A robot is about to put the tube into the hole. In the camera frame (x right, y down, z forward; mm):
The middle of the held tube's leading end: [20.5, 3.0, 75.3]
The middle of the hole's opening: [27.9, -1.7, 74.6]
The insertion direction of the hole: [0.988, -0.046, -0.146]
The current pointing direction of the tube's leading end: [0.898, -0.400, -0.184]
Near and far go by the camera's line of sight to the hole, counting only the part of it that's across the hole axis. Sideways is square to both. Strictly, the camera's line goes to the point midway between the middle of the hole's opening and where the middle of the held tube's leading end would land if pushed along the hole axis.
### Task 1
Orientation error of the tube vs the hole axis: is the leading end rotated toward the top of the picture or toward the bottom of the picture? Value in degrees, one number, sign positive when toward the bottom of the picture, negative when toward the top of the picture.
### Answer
-21
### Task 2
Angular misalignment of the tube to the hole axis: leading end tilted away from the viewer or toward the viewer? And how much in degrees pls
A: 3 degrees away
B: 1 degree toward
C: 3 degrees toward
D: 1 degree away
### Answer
C
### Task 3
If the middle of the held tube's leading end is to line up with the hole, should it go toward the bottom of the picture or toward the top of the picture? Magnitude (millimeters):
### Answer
Up, 4.3 mm
